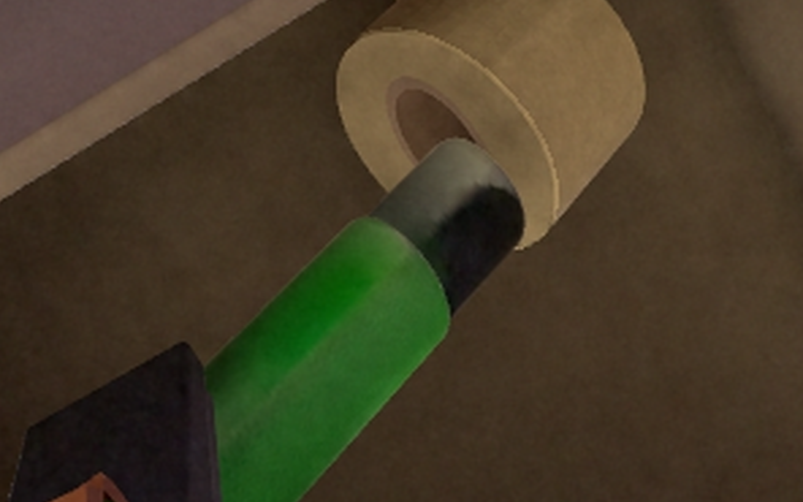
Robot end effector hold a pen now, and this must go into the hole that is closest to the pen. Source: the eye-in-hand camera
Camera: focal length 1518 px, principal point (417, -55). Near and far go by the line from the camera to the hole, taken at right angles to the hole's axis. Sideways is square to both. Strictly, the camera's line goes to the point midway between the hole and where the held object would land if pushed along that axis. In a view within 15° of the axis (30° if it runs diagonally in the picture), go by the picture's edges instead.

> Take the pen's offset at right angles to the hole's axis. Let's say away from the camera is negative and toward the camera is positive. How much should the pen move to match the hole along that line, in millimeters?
-20 mm
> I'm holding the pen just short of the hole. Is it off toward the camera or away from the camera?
It's off toward the camera.
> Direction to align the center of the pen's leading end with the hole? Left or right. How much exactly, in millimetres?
Left, 9 mm
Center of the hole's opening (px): (440, 144)
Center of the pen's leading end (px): (486, 185)
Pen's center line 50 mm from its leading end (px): (254, 430)
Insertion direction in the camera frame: [0.58, -0.51, 0.63]
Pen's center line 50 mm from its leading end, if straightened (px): (260, 433)
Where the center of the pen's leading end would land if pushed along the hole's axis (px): (538, 129)
